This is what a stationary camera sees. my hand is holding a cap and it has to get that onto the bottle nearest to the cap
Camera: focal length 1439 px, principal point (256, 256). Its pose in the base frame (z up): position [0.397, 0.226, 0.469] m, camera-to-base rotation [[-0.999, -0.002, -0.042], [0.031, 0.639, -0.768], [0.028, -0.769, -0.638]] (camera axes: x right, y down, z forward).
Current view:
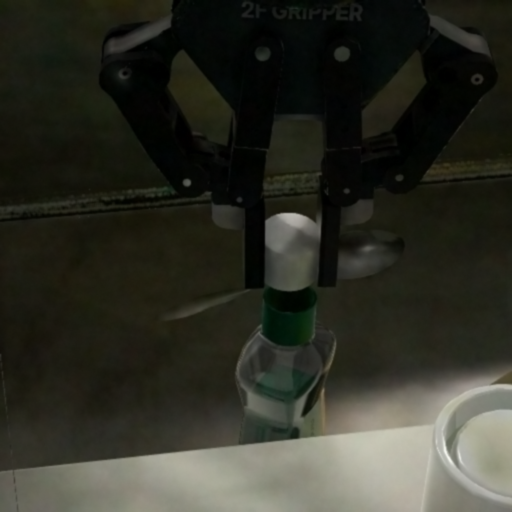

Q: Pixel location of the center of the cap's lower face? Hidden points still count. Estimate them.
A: (287, 268)
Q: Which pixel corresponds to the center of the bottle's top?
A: (289, 296)
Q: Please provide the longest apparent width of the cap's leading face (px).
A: 61 px
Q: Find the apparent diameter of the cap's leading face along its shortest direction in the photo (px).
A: 44 px
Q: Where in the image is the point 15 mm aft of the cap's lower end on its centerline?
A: (289, 240)
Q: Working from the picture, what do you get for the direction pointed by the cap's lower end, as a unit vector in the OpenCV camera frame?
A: [-0.04, 0.69, 0.72]
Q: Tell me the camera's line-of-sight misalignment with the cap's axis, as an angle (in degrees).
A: 44°
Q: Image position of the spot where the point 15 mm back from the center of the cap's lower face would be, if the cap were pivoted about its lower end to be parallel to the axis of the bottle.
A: (289, 237)
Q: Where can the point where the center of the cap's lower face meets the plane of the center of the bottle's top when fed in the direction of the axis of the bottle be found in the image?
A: (286, 293)
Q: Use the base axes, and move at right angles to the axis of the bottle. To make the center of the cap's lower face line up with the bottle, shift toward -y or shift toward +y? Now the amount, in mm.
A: +y, 1.9 mm
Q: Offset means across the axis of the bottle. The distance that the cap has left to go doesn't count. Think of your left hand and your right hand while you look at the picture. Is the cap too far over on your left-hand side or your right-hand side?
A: It's too far over on the left-hand side.
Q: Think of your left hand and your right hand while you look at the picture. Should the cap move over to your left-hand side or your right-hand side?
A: It should move over to the right-hand side.
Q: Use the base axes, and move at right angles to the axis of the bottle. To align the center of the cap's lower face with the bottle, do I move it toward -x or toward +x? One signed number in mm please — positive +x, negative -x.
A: -1.4
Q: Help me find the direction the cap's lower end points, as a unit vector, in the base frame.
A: [0.01, -0.11, -0.99]
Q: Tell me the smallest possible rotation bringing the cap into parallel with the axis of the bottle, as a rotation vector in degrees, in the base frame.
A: [6, 1, 0]
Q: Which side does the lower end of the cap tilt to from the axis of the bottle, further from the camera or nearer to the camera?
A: further
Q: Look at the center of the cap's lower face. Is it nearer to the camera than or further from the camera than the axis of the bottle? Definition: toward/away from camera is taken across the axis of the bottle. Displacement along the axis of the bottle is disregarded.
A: further
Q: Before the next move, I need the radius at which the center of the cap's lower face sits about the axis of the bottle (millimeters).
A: 2.3 mm
